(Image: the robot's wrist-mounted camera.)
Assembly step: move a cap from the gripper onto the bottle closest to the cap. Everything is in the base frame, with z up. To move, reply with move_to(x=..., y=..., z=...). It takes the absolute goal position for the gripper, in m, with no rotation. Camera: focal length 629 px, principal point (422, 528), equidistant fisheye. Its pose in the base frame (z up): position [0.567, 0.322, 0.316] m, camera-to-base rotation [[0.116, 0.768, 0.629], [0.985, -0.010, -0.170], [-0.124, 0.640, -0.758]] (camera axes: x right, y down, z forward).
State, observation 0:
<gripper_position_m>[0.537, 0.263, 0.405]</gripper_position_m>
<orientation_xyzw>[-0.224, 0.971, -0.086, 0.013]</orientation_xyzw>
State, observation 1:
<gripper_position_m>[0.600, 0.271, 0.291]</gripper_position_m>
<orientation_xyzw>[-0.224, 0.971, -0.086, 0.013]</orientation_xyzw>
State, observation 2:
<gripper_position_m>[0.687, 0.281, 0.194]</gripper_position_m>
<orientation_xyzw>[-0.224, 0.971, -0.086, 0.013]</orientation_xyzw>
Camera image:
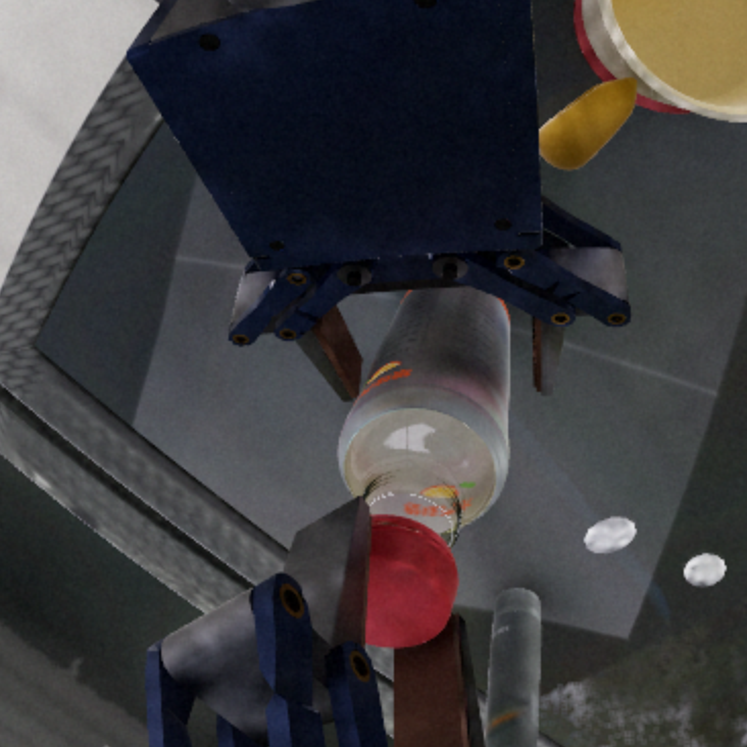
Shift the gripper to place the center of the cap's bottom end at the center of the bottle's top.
move_to(x=0.685, y=0.284, z=0.183)

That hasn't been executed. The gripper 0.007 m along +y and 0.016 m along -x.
move_to(x=0.671, y=0.288, z=0.194)

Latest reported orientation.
[-0.224, 0.971, -0.086, 0.013]
